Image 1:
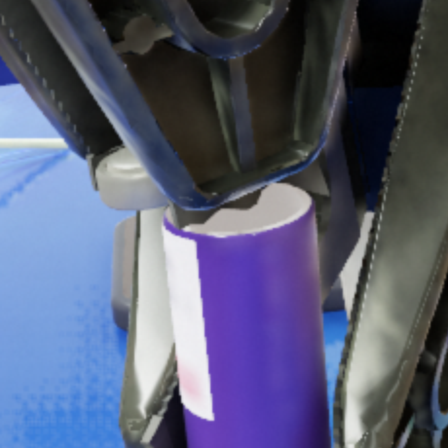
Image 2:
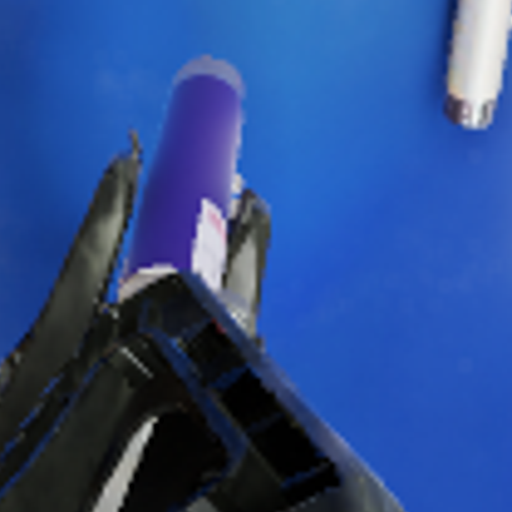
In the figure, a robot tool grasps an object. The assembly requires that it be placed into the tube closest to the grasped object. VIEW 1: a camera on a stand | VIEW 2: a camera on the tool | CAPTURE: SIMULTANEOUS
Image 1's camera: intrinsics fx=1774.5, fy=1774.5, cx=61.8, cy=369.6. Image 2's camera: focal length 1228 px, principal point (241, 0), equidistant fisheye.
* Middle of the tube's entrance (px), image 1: (238, 208)
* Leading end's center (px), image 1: (152, 191)
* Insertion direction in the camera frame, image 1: [0.14, 0.89, 0.43]
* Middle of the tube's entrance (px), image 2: (165, 306)
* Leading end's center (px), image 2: (219, 315)
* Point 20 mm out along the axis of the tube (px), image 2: (148, 411)
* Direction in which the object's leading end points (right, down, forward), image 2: [-0.02, -0.39, 0.92]
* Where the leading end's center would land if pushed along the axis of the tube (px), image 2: (220, 304)
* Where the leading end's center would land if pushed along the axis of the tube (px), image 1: (156, 218)
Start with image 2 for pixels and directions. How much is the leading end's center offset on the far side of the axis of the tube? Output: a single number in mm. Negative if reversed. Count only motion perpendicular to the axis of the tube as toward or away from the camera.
-1.5
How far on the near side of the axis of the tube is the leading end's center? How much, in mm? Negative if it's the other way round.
1.5
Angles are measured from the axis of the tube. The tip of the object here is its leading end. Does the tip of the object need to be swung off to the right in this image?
Yes.
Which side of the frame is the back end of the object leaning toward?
Right
